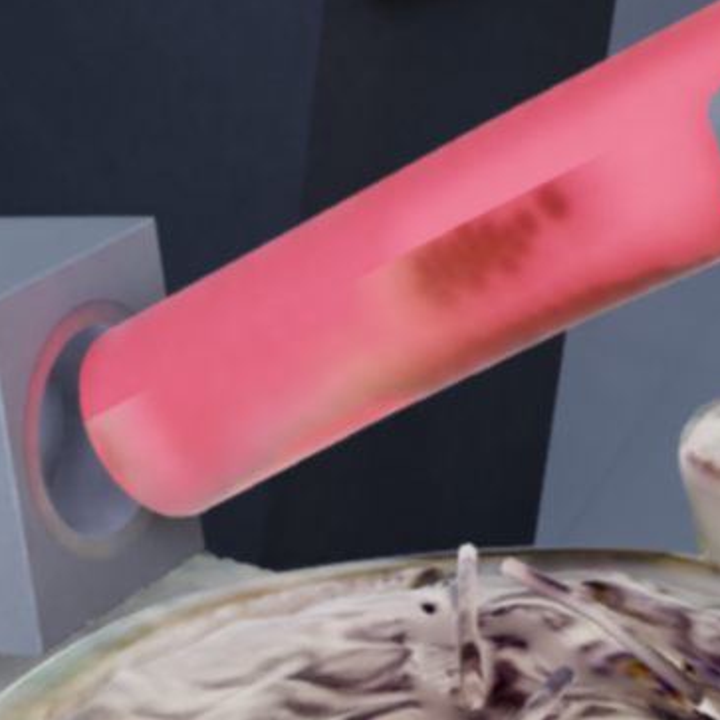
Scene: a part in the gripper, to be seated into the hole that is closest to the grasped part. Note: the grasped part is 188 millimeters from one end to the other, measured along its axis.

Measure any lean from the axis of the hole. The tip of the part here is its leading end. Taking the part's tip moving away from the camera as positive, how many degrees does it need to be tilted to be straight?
-10°

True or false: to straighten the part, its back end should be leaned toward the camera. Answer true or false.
false

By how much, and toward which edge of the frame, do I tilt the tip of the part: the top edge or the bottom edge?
22° toward the top edge

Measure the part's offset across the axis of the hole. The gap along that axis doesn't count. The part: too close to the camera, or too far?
Too far

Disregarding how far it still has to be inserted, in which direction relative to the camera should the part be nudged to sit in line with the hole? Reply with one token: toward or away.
toward

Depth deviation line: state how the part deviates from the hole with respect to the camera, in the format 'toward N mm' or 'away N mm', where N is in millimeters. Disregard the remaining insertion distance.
away 3.4 mm

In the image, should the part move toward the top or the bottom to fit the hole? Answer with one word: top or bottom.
bottom

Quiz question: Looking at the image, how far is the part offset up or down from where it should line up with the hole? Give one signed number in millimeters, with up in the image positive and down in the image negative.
+1.7 mm

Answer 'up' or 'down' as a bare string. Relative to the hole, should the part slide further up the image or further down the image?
down
